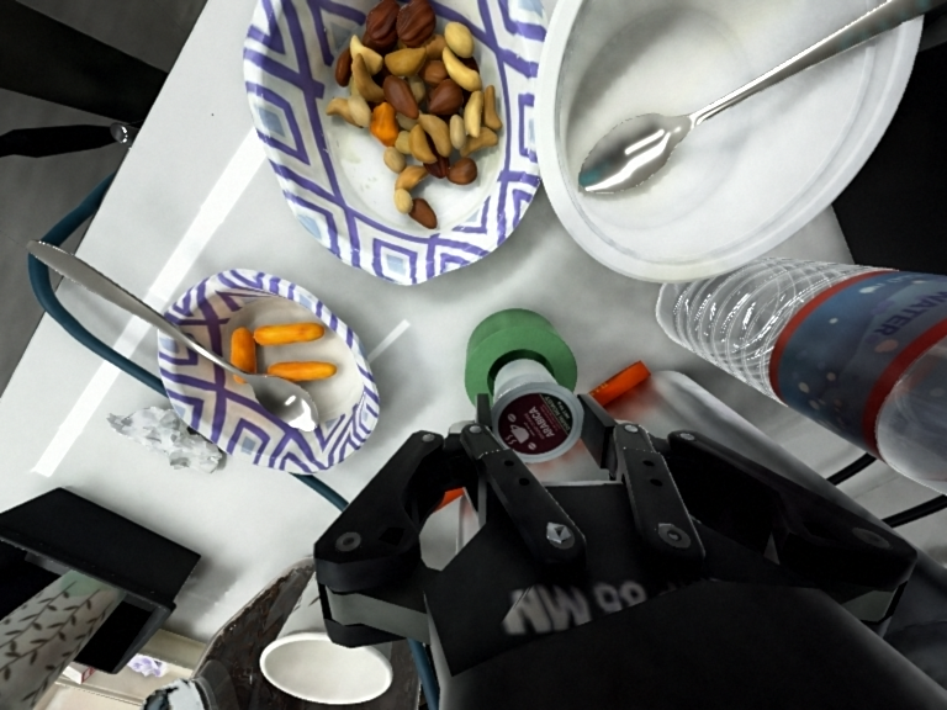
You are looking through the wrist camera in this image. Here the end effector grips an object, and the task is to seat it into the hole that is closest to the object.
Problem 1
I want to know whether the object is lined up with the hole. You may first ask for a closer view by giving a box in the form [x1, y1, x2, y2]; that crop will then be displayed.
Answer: [460, 330, 600, 470]
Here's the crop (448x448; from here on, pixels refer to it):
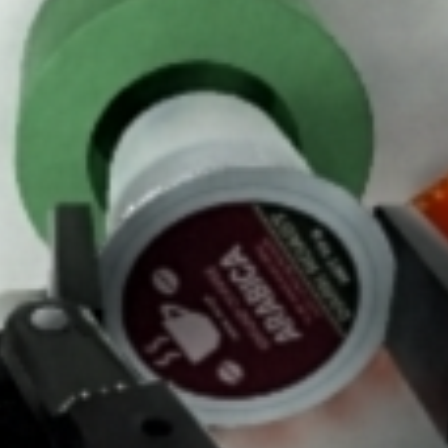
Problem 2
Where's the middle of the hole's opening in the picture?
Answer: [193, 160]
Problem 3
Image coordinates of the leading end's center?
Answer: [198, 171]
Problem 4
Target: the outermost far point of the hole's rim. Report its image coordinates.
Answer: [217, 248]
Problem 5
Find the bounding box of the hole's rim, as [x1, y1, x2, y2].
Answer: [86, 60, 300, 251]
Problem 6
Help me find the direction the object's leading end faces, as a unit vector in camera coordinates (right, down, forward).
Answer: [0.00, -0.39, 0.92]
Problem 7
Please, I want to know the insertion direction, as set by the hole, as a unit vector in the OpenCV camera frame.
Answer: [0.01, -0.39, 0.92]
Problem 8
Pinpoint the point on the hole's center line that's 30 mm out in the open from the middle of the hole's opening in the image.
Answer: [215, 241]
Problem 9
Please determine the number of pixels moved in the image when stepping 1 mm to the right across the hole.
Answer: 4.9
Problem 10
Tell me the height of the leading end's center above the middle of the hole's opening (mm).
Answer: 1.2
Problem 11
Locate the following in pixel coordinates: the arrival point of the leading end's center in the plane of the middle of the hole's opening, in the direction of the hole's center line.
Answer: [198, 168]
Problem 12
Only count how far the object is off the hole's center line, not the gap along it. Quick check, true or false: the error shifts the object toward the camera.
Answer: False
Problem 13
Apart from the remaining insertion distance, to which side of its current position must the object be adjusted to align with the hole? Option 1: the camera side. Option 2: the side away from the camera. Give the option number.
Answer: 1
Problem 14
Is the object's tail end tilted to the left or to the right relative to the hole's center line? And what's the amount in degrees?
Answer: 1 degree right
